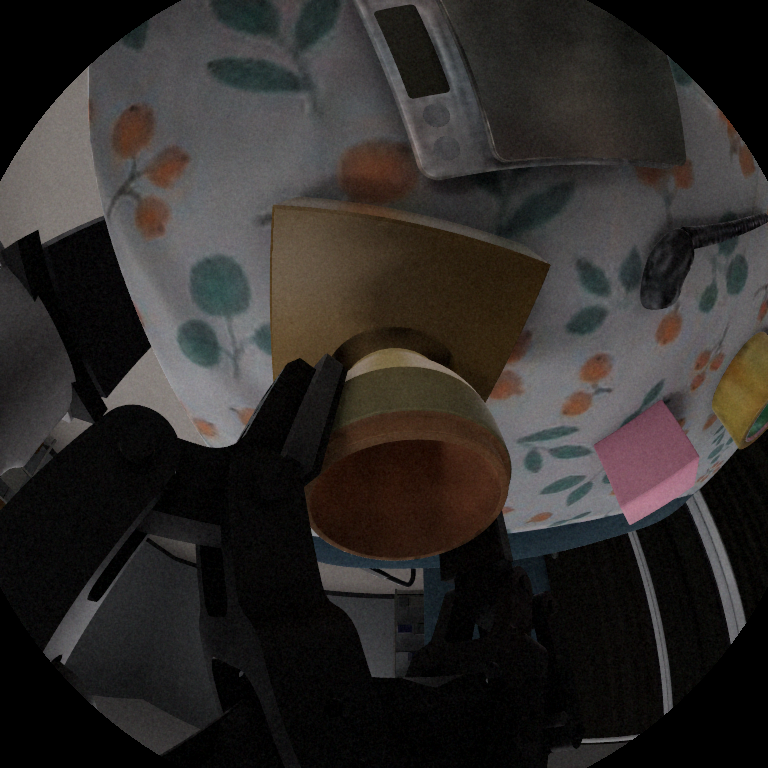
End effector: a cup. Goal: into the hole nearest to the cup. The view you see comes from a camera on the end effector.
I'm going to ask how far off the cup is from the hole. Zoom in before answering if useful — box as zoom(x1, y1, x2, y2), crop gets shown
zoom(240, 190, 570, 520)
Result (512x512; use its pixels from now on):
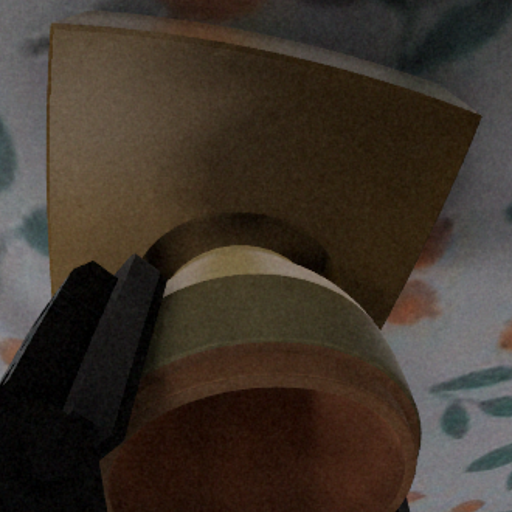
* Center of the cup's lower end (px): [238, 318]
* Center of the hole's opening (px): [236, 304]
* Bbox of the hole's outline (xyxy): [132, 212, 341, 373]
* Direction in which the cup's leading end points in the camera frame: [-0.03, -0.48, 0.88]
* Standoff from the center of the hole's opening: 0.007 m
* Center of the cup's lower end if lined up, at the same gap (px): [236, 322]
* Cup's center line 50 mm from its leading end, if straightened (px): [235, 504]
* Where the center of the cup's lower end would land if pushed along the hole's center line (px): [238, 300]
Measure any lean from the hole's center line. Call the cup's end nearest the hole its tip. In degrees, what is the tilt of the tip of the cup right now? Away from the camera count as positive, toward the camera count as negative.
+11°
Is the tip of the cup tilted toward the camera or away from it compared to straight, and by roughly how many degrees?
Away from the camera, 11°
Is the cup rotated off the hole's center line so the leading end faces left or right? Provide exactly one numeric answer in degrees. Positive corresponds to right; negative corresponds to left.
-4
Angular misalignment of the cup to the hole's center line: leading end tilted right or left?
Left
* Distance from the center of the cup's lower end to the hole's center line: 0.001 m
